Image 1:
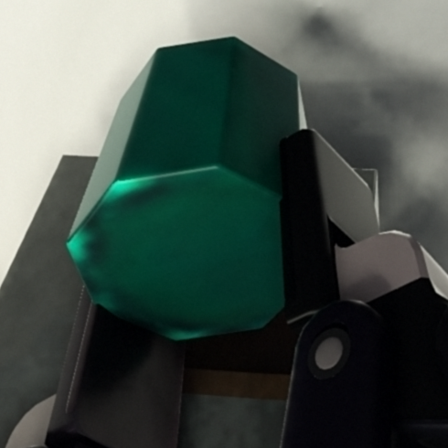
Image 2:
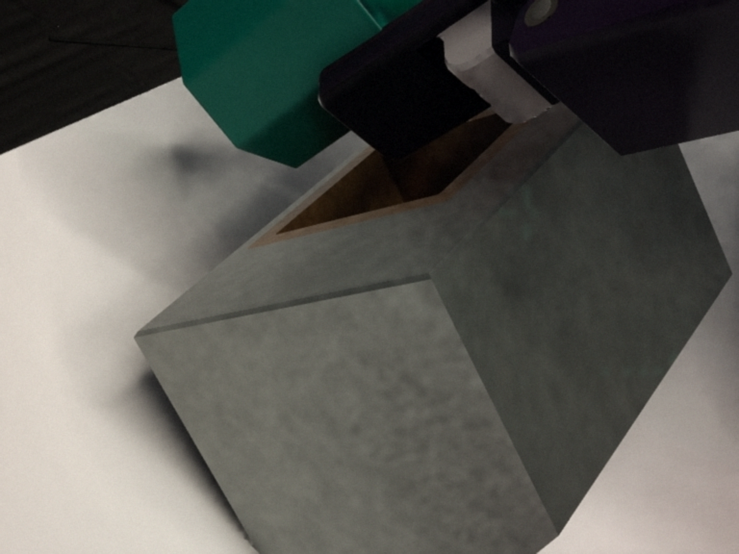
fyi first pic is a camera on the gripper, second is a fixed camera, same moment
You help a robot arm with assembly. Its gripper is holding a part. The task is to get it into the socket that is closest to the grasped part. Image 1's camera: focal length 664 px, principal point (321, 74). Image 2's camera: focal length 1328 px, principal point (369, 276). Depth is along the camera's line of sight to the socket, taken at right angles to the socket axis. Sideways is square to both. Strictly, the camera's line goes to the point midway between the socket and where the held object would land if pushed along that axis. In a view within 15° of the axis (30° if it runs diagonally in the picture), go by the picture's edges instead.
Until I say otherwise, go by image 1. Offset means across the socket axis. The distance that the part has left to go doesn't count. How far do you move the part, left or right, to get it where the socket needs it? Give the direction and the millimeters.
1.0 mm right
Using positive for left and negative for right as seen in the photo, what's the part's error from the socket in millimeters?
+1.0 mm
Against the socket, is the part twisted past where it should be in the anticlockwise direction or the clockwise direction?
anticlockwise
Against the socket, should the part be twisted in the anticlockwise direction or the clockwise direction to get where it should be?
clockwise
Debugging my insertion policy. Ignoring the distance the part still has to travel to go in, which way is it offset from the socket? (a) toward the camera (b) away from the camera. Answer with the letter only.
a
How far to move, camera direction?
1.7 mm away from the camera.
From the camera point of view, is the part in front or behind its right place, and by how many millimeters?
In front, 1.7 mm
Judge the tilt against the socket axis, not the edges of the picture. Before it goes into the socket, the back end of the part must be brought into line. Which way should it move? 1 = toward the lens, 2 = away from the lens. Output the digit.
1
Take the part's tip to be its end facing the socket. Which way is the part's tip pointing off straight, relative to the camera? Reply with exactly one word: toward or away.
toward
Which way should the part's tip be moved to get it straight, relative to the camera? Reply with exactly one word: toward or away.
away
